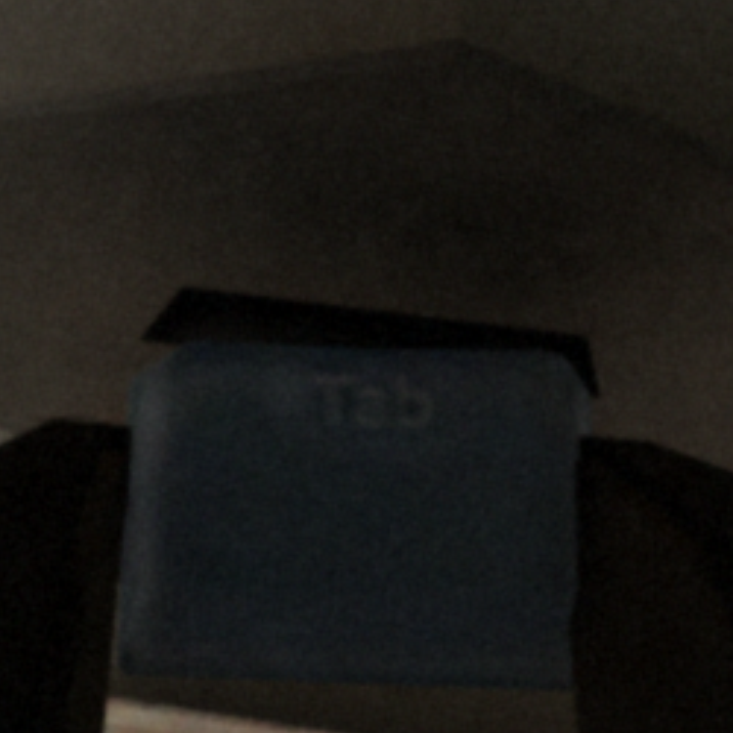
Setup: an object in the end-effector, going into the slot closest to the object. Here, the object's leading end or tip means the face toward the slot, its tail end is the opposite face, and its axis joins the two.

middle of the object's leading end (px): (364, 357)
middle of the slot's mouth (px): (374, 341)
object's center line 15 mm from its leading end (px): (366, 613)
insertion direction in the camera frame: [0.14, -0.93, 0.34]
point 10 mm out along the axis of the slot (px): (359, 497)
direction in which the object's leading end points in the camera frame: [0.04, -0.93, 0.36]
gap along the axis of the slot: 3.2 mm
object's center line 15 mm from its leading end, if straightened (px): (338, 611)
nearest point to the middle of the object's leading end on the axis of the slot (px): (369, 390)
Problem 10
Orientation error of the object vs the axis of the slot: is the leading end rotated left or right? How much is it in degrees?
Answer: left, 5.8 degrees
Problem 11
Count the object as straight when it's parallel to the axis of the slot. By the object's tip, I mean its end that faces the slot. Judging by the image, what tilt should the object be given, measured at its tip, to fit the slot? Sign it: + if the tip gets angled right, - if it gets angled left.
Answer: 5.8°
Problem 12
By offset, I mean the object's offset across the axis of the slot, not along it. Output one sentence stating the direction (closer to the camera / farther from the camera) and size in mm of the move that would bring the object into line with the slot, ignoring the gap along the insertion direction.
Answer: Move it 6.5 mm farther from the camera.
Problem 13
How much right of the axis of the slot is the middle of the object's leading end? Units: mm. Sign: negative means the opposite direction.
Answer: -0.5
